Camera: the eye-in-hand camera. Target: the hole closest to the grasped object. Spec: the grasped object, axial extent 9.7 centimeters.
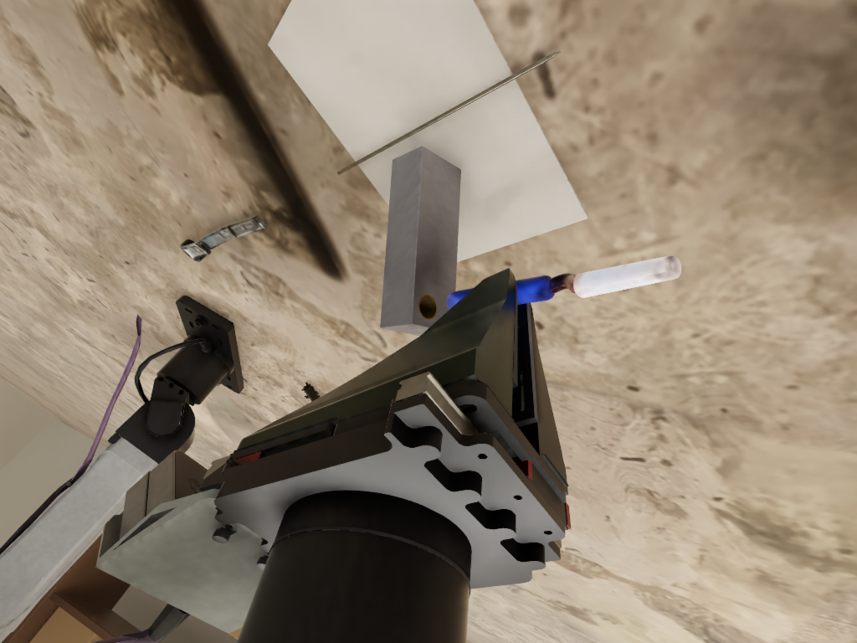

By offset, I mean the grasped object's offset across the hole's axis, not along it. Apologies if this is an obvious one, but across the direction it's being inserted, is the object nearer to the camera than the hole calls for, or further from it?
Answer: further
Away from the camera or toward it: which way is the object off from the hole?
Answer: away
